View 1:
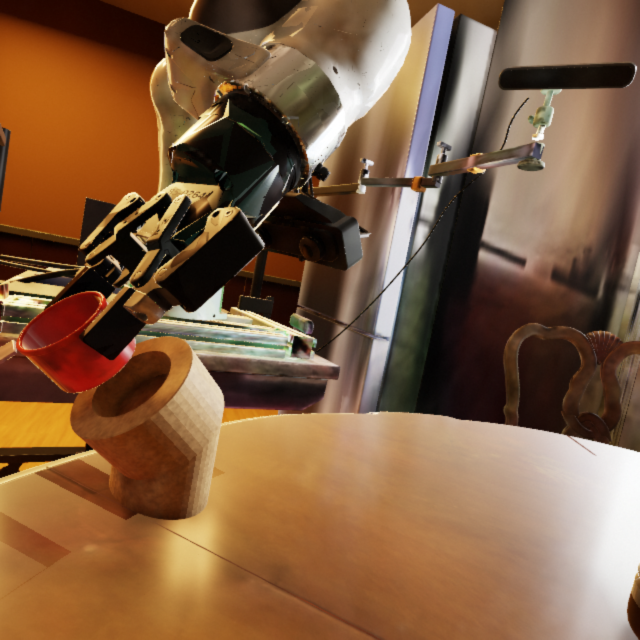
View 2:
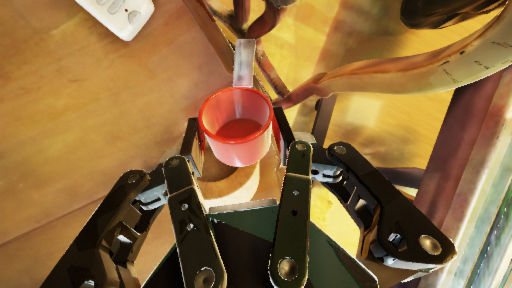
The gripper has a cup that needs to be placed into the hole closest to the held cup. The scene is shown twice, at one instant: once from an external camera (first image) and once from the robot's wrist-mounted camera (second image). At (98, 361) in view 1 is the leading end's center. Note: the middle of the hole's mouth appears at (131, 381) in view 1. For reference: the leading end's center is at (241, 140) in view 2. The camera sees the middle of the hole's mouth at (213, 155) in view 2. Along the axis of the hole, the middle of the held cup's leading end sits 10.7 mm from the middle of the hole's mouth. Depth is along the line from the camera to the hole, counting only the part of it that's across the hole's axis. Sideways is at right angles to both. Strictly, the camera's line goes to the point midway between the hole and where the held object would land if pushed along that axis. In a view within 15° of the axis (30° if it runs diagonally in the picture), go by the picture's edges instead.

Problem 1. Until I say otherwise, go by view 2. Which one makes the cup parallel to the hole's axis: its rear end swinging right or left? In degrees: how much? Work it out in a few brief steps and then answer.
Leading end at (241, 140)
30 mm back along its center line: (236, 116)
If it were straight, that would be at (237, 115)
The difference has a component of 0.9 px left
At about 1.41 px/mm, that's 0.9 / 1.41 = 0.6 mm
Its rear end leans asin(0.6 / 30) = 1° that way, so its leading end points right
Final answer: Right, 1°
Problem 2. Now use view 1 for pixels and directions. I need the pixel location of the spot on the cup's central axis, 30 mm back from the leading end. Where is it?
(67, 326)
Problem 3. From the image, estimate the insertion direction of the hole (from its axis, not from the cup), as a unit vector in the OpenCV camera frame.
[0.31, 0.73, 0.61]
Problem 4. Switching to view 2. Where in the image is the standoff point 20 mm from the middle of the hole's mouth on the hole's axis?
(208, 141)
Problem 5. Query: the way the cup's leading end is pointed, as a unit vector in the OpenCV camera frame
[0.04, 0.56, 0.83]
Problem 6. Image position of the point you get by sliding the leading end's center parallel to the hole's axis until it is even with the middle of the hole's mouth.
(242, 147)
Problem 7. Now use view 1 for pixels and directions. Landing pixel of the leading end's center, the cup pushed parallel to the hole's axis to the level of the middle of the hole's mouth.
(109, 373)
